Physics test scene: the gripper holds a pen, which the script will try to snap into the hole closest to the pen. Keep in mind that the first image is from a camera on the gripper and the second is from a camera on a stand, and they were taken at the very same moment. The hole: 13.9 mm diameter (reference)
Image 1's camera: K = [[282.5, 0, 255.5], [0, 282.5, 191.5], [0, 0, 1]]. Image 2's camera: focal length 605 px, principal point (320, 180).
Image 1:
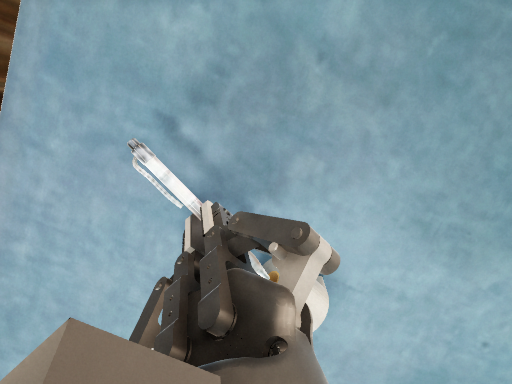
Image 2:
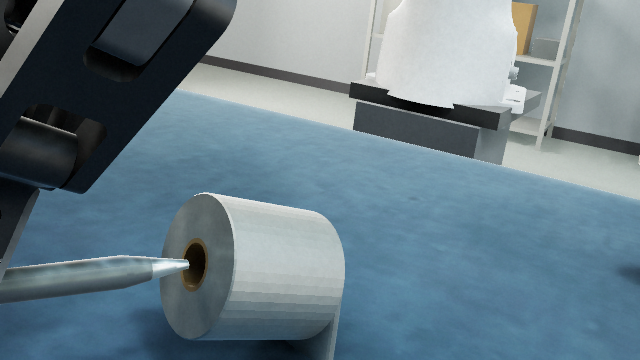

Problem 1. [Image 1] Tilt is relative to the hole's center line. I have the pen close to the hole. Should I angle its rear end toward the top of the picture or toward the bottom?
Bottom
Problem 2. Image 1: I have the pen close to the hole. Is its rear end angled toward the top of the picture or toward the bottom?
Top
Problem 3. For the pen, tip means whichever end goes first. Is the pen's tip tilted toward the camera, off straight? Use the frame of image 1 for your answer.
Yes.
